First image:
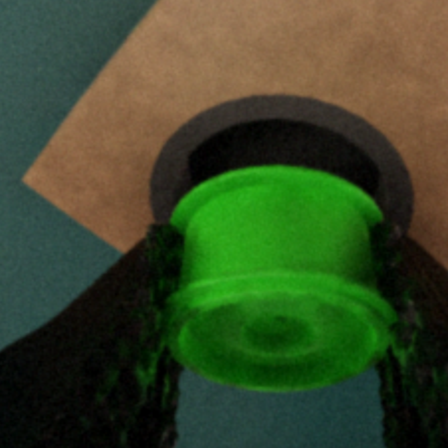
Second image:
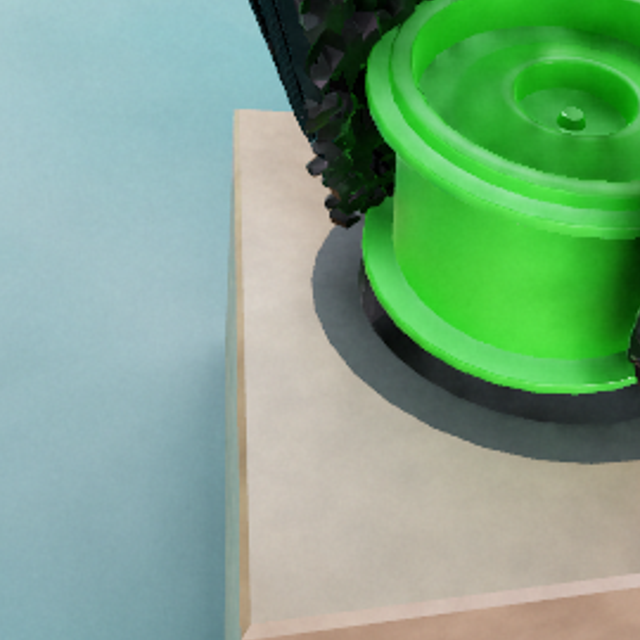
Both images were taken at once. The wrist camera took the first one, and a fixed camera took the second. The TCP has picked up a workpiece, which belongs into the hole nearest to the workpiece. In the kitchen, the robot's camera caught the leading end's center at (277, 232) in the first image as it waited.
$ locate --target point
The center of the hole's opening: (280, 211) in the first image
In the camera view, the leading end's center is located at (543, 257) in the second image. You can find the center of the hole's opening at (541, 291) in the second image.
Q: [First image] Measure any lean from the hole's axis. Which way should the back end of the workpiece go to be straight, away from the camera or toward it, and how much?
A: Toward the camera, 10 degrees.
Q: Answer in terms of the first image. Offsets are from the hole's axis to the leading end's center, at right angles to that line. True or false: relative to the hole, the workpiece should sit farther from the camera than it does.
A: False
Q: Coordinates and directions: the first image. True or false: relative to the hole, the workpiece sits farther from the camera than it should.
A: True
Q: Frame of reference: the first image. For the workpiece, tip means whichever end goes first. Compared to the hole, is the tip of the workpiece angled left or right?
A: Left.
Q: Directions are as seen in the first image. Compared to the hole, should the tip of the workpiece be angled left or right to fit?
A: Right.
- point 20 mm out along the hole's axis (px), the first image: (273, 297)
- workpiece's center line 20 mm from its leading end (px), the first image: (278, 339)
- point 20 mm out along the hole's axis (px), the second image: (586, 114)
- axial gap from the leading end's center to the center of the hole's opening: 4.5 mm
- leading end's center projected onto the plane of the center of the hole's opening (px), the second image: (534, 294)
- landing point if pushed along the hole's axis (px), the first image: (278, 215)
